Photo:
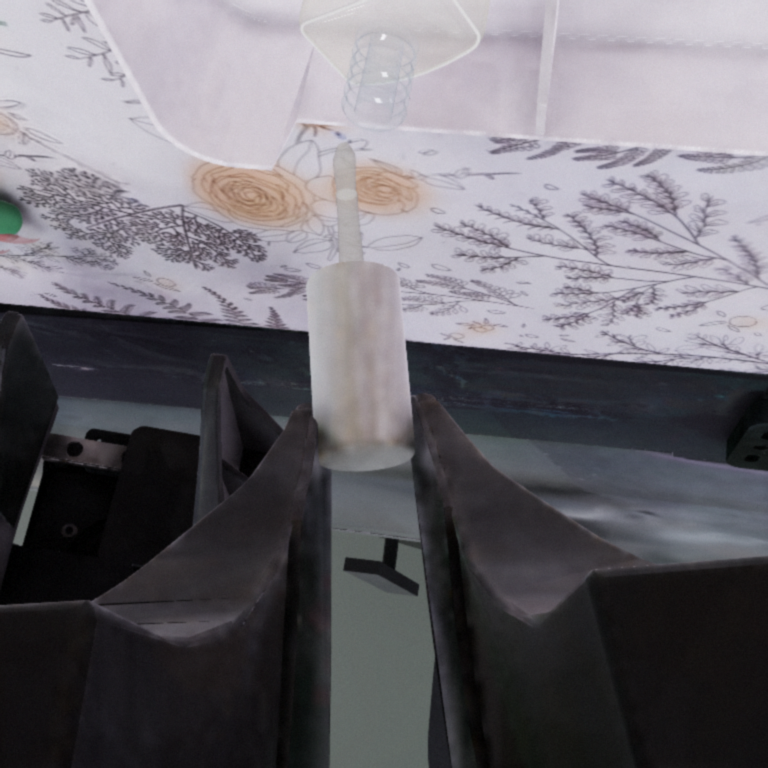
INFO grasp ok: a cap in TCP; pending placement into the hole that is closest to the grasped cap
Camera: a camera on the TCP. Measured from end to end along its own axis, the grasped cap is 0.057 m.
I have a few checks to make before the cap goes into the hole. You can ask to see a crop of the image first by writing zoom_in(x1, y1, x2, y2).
zoom_in(170, 60, 470, 360)
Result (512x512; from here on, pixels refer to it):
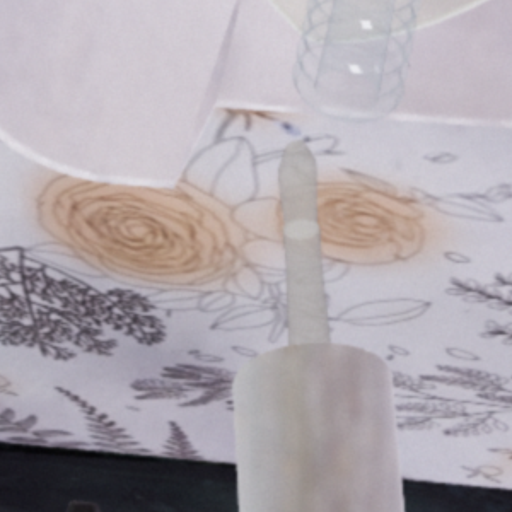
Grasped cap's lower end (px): (295,146)
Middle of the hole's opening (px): (346,92)
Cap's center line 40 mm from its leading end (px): (321,503)
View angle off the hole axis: 54 degrees
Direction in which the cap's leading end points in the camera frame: [-0.08, -0.93, 0.35]
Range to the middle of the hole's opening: 15.9 cm
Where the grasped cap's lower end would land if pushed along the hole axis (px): (302,111)

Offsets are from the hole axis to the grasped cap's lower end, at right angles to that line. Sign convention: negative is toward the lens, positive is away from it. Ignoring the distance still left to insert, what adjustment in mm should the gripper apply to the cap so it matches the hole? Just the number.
-4.9

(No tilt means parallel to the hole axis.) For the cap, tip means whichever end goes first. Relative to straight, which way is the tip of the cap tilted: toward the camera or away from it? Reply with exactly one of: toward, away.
away

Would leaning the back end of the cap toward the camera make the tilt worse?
Yes

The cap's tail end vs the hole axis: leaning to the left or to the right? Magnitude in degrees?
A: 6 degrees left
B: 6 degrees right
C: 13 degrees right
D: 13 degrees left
C

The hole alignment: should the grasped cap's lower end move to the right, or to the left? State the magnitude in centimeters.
Right, 0.40 cm
